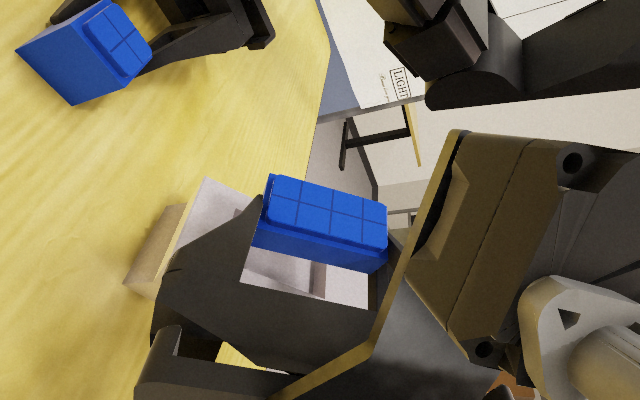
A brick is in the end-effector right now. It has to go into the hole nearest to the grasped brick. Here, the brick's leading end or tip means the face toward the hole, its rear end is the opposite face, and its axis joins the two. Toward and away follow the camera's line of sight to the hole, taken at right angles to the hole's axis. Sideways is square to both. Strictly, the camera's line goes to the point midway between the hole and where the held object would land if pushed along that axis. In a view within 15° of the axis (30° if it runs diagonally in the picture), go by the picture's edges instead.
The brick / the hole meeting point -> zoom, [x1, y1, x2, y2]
[150, 110, 440, 400]
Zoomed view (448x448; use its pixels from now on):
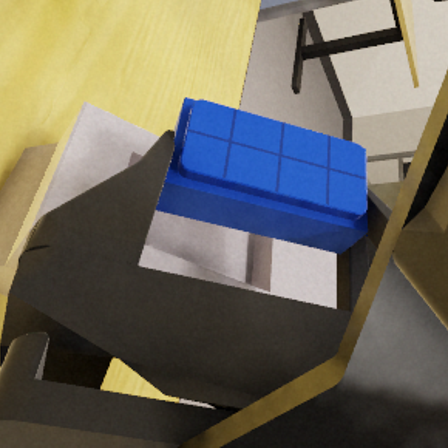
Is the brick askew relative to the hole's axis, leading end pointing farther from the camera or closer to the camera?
Farther
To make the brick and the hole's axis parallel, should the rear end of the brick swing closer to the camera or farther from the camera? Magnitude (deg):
Farther, 15°
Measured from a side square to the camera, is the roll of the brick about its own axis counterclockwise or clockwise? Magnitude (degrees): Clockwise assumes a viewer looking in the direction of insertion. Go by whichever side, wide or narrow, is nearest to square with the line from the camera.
Counterclockwise, 23°
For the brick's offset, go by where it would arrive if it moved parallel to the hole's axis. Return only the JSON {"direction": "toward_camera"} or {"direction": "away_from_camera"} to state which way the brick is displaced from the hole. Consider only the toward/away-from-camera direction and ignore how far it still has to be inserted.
{"direction": "toward_camera"}
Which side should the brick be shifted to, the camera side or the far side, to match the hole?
The far side, 4.9 mm.
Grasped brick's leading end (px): (256, 191)
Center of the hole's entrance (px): (201, 222)
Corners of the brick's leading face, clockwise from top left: (173, 129), (342, 175), (341, 254), (153, 210)
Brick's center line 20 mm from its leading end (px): (275, 161)
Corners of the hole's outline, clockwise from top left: (132, 151), (274, 215), (270, 292), (108, 230)
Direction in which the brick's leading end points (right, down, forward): [-0.32, 0.53, 0.78]
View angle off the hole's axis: 41°
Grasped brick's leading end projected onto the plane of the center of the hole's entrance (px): (201, 237)
